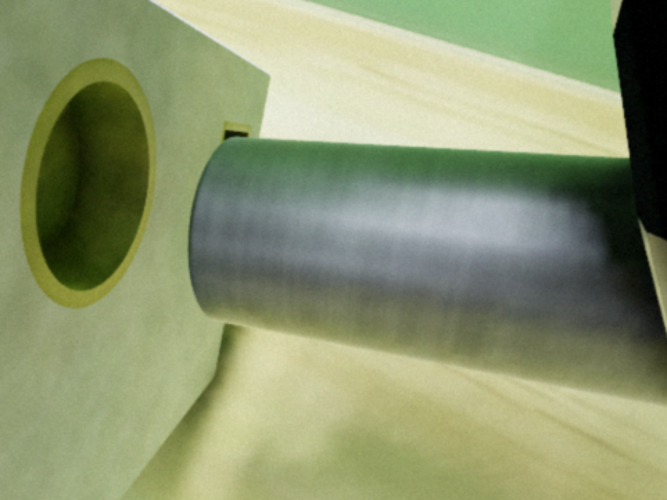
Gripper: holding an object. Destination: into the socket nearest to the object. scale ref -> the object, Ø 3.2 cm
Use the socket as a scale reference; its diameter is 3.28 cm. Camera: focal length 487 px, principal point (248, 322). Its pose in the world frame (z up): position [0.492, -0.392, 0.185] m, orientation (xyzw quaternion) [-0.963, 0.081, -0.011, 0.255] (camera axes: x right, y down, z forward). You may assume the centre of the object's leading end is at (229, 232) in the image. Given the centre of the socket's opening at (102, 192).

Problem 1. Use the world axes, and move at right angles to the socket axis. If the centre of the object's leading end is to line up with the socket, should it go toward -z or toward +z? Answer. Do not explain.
+z
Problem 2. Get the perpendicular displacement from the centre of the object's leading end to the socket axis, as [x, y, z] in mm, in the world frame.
[-2.9, -5.5, 9.9]
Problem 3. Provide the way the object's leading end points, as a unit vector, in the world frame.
[-0.87, 0.46, -0.18]
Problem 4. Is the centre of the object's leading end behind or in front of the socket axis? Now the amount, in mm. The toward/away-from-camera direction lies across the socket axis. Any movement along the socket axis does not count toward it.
Behind, 11.7 mm
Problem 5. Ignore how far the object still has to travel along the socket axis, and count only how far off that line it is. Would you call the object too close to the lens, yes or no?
No
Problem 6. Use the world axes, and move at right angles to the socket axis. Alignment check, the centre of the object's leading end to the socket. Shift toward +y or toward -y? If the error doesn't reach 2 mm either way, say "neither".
-y
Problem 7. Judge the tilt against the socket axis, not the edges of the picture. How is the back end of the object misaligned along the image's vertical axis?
Tilted up
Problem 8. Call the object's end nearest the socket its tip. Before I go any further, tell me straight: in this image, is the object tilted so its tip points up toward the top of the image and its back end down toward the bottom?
No
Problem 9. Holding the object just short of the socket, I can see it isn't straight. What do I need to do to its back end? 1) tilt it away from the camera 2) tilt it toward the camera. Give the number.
1
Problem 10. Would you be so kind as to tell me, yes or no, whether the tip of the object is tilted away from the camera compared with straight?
Yes
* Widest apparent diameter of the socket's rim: 211 px
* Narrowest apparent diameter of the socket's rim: 110 px
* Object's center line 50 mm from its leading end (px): (545, 272)
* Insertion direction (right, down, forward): [-0.95, -0.27, 0.18]
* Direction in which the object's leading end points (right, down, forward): [-0.93, -0.18, 0.33]
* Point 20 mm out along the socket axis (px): (218, 221)
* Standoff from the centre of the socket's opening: 18.9 mm
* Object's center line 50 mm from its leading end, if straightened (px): (522, 306)
